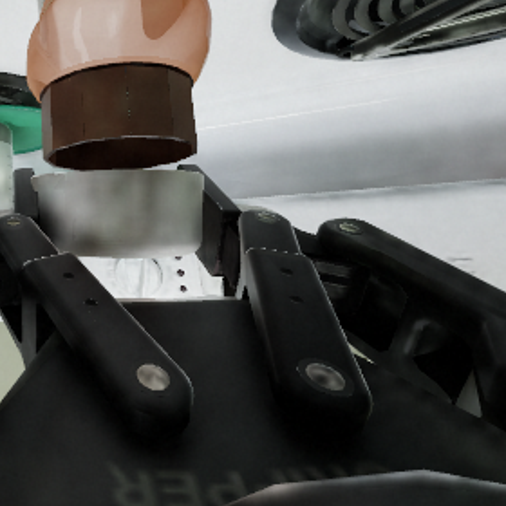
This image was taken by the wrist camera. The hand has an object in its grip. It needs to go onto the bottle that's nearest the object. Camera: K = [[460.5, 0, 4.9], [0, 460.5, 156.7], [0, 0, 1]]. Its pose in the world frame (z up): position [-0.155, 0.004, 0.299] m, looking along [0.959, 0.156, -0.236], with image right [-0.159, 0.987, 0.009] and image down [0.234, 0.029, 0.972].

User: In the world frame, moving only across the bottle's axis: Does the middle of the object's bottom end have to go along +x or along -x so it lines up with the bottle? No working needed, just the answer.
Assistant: -x
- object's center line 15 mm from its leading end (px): [114, 223]
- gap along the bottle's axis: 5.2 mm

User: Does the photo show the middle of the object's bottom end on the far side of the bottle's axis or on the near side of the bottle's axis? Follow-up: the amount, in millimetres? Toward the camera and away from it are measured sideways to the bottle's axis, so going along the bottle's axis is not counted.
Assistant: Unclear from this view: probably between 1.0 mm to the near side and 10.0 mm to the far side. A closer look or another angle would help.
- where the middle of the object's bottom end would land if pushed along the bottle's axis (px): [112, 161]
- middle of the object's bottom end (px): [113, 176]

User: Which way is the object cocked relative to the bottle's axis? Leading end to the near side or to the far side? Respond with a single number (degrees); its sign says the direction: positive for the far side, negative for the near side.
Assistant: -7

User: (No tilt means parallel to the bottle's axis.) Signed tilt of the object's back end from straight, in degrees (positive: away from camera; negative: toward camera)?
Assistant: +7°

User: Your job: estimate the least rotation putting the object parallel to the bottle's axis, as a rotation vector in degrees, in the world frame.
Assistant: [1, -7, 0]

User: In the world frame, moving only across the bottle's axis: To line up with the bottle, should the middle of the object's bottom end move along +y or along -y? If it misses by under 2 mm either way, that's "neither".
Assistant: neither
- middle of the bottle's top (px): [118, 157]

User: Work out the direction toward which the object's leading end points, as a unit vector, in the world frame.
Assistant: [-0.12, -0.01, -0.99]
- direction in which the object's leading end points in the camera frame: [0.00, -0.99, 0.12]
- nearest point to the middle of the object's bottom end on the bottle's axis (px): [119, 173]

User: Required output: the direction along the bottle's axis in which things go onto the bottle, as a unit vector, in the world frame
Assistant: [0.00, 0.00, -1.00]
